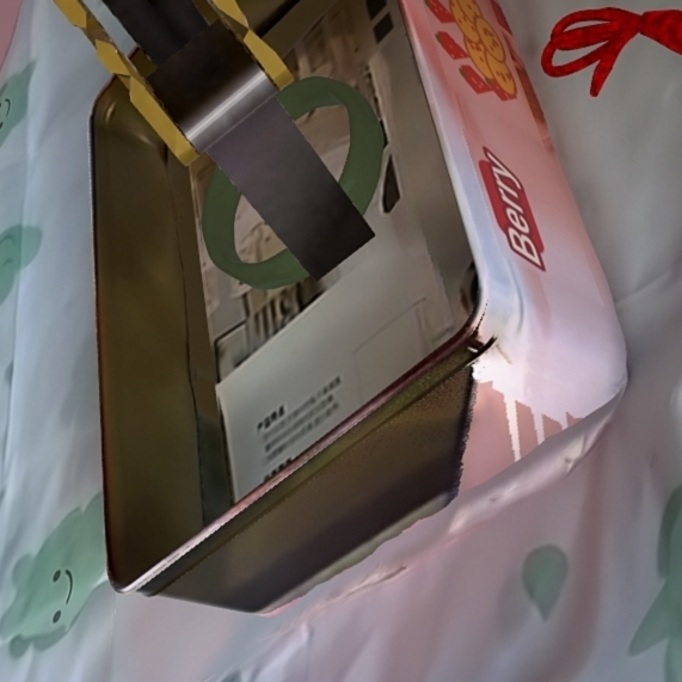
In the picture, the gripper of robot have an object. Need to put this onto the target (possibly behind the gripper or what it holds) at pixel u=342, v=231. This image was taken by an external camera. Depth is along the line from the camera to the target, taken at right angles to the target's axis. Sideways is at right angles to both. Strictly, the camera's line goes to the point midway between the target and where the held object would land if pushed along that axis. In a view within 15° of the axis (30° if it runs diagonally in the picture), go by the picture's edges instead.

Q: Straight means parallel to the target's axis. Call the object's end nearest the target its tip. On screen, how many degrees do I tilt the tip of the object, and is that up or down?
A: 6°, up

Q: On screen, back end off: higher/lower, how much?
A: Higher, 6°

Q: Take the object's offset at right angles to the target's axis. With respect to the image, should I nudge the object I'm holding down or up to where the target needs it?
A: down

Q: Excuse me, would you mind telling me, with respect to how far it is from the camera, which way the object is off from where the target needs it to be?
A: Too far from the camera

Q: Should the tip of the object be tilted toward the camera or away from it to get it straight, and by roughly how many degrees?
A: Toward the camera, 4°
